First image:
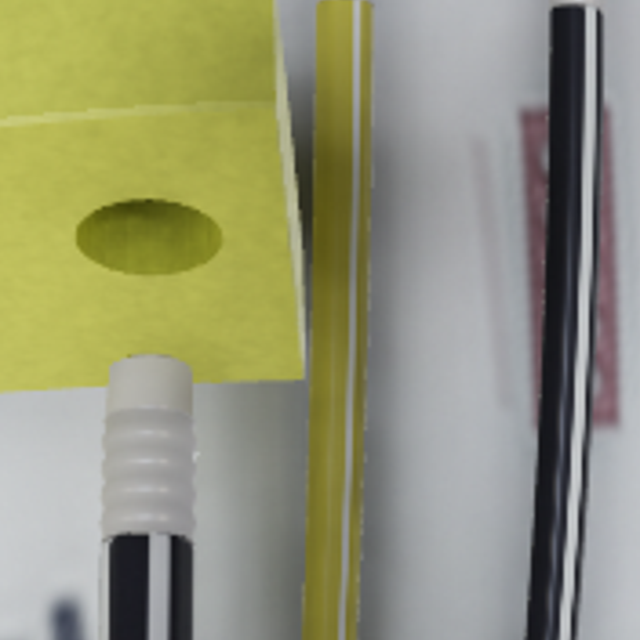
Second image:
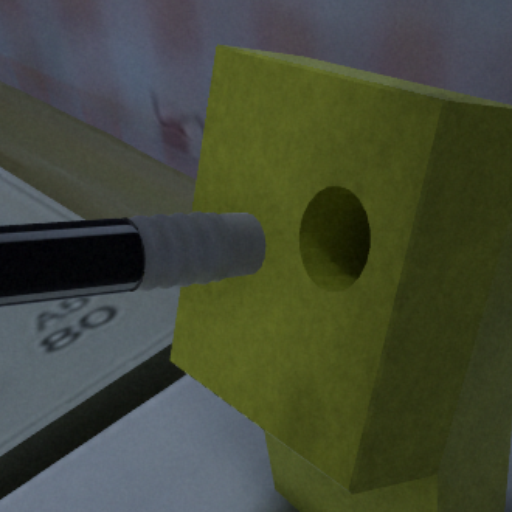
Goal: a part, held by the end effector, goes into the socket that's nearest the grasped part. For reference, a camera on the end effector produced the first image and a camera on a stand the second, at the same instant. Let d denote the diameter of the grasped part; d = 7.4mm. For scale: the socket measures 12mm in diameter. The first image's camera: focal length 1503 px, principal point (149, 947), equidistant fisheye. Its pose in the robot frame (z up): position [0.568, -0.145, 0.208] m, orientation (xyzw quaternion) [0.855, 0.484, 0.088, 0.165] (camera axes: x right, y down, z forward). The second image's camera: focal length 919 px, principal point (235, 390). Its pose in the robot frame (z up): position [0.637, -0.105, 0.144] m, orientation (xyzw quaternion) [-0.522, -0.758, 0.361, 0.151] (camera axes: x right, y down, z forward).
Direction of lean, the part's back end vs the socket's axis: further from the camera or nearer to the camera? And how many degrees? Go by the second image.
further, 1°
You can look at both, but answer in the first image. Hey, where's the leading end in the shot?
(150, 365)
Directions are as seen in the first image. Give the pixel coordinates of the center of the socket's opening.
(149, 238)
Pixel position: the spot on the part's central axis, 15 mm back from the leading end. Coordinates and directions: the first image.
(147, 542)
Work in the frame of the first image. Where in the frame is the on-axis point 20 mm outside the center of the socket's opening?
(143, 454)
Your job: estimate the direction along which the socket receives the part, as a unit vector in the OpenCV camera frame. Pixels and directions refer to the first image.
[0.02, -1.00, 0.09]
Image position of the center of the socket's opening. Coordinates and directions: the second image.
(333, 239)
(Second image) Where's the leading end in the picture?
(251, 243)
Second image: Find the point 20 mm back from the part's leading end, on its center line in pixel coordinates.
(82, 259)
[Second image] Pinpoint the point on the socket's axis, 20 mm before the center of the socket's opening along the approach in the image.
(187, 241)
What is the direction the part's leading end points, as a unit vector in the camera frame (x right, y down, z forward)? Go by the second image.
[0.81, -0.16, 0.56]
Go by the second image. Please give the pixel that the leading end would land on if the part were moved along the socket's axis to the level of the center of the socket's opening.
(334, 242)
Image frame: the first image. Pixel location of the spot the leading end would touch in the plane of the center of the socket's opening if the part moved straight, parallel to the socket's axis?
(153, 240)
